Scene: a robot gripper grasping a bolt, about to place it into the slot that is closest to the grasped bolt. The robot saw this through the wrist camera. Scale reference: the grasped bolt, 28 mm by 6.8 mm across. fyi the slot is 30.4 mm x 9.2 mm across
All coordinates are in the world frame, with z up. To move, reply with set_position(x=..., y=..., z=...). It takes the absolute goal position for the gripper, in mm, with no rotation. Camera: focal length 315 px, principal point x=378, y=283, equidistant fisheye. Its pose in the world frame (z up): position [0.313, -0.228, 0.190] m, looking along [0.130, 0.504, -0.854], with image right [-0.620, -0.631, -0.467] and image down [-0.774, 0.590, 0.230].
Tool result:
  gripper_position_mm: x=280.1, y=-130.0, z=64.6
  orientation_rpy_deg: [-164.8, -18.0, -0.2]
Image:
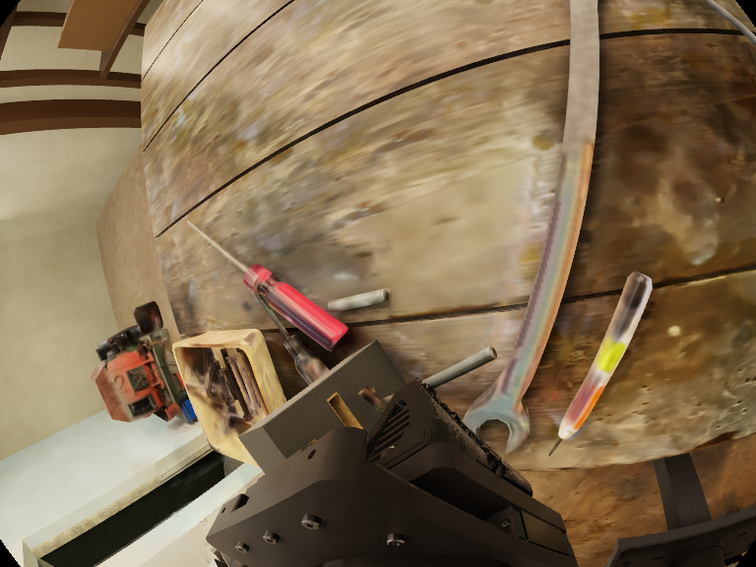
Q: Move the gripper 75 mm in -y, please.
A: set_position(x=280.1, y=-205.0, z=64.6)
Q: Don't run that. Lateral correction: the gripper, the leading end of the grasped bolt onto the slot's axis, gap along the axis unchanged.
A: set_position(x=282.6, y=-130.2, z=71.5)
